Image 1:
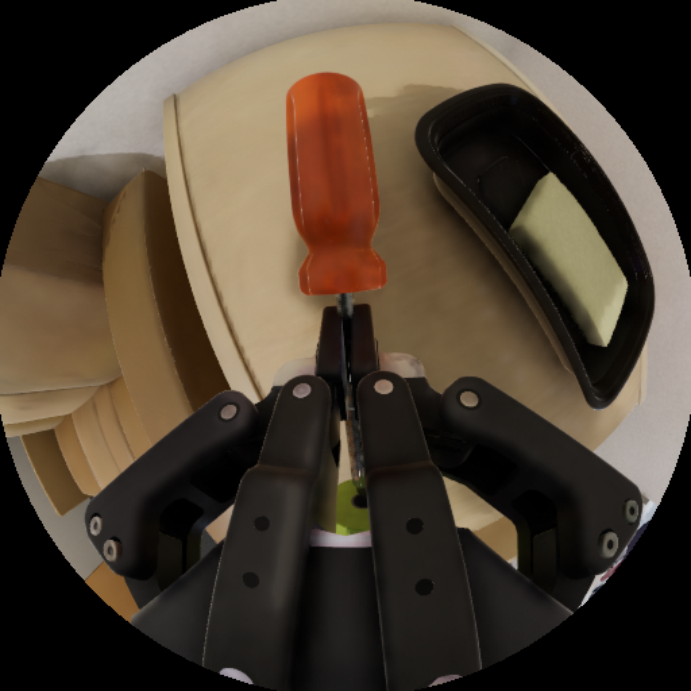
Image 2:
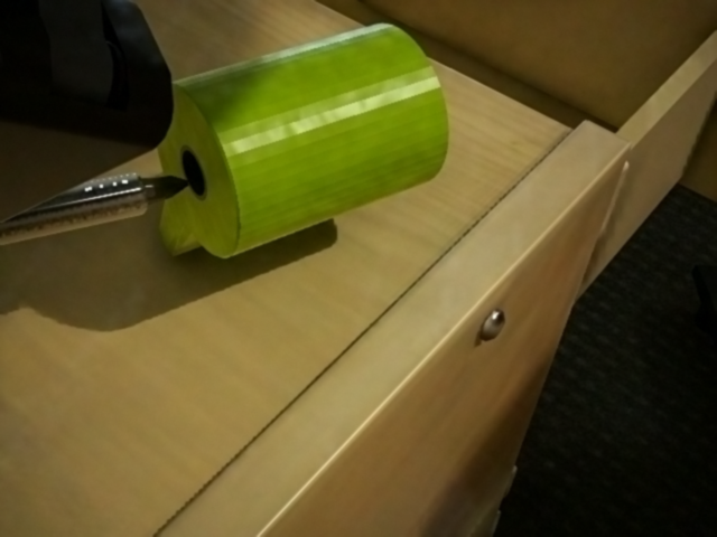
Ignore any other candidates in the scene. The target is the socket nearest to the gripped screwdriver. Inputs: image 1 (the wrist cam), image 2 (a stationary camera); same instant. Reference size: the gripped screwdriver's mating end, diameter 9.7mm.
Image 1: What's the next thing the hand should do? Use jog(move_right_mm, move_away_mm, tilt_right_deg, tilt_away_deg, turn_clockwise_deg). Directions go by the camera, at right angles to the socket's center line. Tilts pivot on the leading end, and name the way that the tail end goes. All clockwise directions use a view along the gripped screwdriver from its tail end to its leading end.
jog(0.3, -2.2, 1, 9, 0)
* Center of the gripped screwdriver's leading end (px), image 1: (363,495)
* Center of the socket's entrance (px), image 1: (363,500)
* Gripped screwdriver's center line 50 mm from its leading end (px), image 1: (356,422)
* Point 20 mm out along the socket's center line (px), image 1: (362,472)
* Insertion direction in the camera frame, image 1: [0.08, 0.99, 0.13]
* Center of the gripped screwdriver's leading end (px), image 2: (187,183)
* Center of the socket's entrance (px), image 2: (193,173)
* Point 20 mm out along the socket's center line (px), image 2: (112,199)
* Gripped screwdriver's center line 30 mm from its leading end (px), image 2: (63,208)
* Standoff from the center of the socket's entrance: 1.7 mm
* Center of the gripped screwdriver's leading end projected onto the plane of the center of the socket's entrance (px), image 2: (194,181)
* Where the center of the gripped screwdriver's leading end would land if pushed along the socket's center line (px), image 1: (363,497)

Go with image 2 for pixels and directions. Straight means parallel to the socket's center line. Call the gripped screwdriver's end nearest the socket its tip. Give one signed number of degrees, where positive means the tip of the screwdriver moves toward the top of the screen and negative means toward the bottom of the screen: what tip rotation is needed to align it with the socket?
6

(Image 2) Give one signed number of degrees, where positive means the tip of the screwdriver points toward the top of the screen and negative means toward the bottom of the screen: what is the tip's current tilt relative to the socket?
-6
